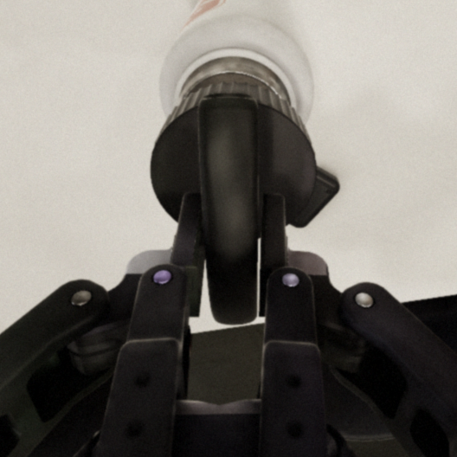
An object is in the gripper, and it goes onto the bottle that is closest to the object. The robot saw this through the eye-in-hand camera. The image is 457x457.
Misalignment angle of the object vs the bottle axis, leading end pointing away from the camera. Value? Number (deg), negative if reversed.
+3
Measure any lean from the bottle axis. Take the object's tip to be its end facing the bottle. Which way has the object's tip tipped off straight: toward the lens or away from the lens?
Away from the lens, by 3°.
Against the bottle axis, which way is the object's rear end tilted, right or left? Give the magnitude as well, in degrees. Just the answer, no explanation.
2° right
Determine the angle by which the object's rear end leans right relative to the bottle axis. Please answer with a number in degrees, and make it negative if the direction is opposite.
+2
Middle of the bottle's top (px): (233, 124)
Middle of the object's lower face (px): (235, 152)
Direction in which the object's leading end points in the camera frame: [-0.05, -0.51, 0.86]
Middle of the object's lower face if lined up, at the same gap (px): (229, 151)
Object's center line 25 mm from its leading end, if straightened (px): (232, 184)
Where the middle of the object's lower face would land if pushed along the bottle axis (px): (238, 125)
